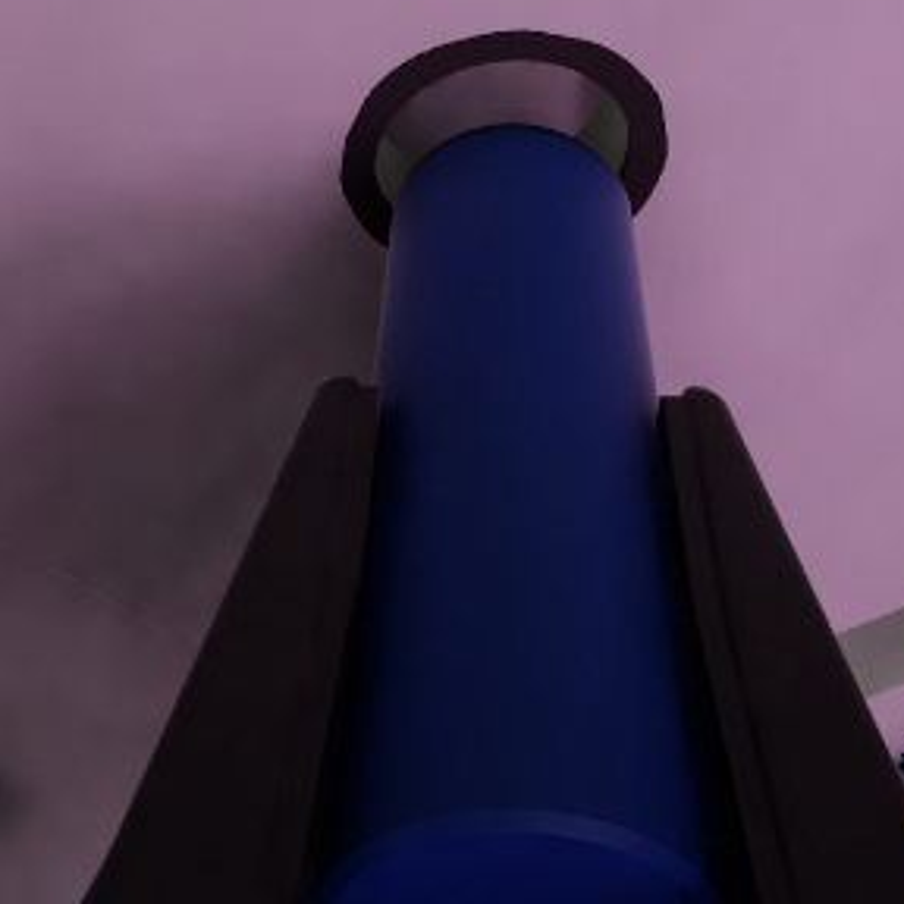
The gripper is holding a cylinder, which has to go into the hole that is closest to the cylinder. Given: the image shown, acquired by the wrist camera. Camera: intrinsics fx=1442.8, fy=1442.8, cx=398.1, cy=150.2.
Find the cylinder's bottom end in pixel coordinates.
(511,224)

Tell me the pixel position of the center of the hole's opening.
(502,160)

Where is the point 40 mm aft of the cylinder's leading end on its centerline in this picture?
(516,746)

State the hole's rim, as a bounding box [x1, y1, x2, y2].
[374, 60, 630, 249]

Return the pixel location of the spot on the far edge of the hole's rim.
(520,246)

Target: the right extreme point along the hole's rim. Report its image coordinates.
(630,134)

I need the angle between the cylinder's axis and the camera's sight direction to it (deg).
33°

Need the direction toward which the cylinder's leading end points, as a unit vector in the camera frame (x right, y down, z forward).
[0.06, -0.50, 0.87]

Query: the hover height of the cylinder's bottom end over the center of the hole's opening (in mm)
4.1 mm

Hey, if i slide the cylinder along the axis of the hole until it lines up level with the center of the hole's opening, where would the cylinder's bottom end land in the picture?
(502,181)

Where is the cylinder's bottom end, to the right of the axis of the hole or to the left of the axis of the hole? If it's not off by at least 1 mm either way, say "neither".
neither

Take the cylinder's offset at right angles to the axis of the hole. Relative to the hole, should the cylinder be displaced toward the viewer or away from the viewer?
Toward the viewer

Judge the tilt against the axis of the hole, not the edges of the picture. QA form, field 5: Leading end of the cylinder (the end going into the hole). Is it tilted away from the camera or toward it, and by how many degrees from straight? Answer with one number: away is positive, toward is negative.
14°

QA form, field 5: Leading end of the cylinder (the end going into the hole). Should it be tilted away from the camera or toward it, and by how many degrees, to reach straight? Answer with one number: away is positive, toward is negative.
-14°

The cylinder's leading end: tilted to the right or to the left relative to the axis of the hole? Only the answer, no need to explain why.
right
